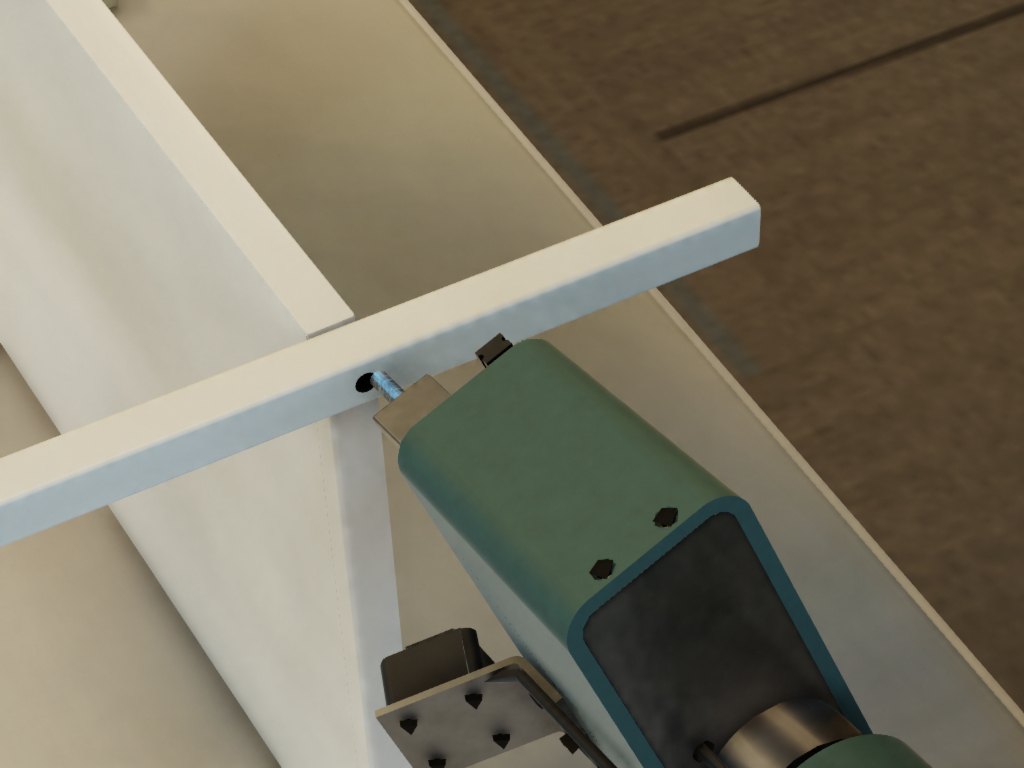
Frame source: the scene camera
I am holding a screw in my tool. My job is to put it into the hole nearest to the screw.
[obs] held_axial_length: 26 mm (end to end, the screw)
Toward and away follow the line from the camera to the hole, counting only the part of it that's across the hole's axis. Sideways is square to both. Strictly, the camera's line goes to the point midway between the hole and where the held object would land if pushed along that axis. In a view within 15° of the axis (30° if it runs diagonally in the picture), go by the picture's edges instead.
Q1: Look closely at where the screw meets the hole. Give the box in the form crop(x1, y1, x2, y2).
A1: crop(330, 340, 430, 440)
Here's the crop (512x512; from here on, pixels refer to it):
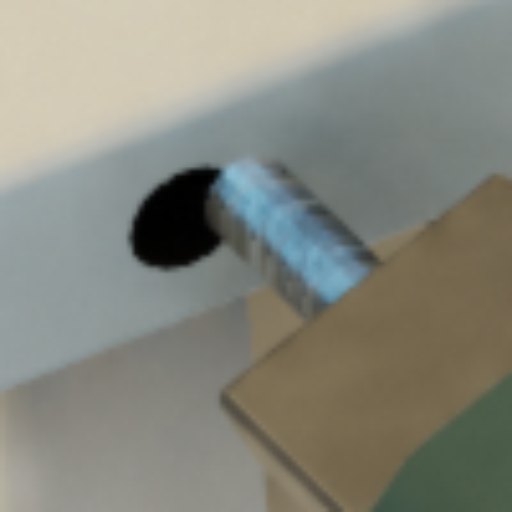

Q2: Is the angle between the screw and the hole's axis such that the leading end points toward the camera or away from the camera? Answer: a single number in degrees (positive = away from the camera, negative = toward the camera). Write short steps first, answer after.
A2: If it were straight, the screw would be seen about 49° from end-on
It's seen about 42° from end-on
Its back end leans 49 - 42 = 7° toward the camera, so its leading end points away from the camera
Final answer: 7

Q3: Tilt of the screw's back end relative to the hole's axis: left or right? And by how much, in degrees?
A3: Right, 5 degrees

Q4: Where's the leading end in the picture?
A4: (242, 192)

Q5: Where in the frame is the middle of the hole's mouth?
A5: (186, 217)

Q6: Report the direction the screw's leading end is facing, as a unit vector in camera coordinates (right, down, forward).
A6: [-0.51, -0.47, 0.72]

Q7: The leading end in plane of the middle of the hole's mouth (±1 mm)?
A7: Yes

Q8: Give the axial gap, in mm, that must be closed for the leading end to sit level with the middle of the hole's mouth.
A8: 0.6 mm

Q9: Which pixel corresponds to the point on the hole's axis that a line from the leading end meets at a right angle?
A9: (192, 224)

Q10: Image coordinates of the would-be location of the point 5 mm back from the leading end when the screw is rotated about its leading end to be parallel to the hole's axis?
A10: (288, 251)

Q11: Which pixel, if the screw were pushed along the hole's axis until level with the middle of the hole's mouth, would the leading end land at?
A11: (236, 185)
